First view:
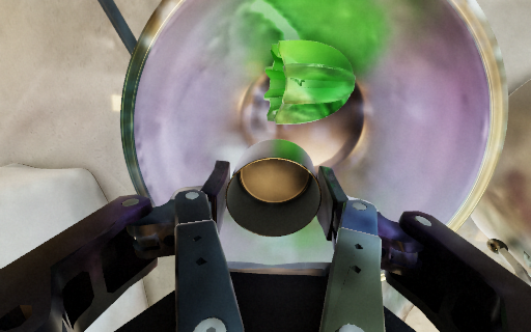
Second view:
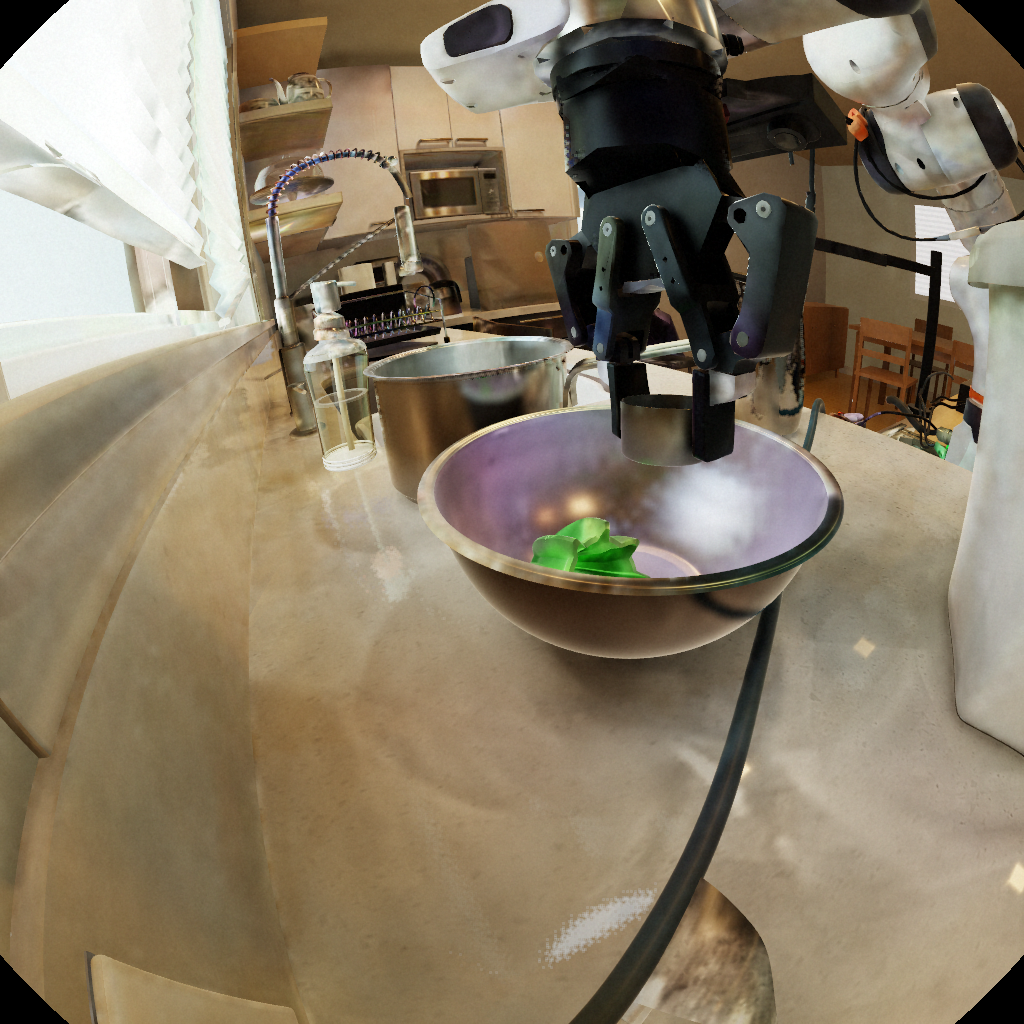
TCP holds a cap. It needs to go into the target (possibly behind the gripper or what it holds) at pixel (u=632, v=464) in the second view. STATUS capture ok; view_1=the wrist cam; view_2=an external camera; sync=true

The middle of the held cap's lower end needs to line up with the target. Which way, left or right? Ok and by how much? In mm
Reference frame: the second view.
left, 15.3 mm
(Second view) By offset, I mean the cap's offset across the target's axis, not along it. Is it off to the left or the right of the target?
right
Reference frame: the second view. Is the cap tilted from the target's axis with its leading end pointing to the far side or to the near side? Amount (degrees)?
near side, 7 degrees
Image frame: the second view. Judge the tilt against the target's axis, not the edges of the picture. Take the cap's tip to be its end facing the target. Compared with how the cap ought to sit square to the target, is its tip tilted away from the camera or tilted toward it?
Toward it
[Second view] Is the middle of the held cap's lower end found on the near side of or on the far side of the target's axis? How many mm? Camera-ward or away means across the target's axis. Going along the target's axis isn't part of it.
near side, 0.6 mm
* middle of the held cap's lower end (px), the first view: [274, 173]
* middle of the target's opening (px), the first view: [297, 154]
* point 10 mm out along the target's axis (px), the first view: [297, 160]
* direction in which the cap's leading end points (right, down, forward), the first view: [0.02, -0.43, 0.90]
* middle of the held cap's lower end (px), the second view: [665, 454]
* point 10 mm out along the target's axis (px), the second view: [632, 444]
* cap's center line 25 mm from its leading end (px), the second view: [666, 401]
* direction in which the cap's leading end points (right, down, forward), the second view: [0.07, 0.92, 0.38]
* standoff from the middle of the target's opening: 5.4 mm
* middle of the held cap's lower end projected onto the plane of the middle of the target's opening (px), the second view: [664, 465]
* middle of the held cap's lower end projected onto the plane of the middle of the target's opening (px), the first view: [275, 170]
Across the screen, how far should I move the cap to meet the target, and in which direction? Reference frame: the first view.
11.3 mm to the right
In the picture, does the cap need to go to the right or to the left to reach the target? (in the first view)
It needs to go to the right.
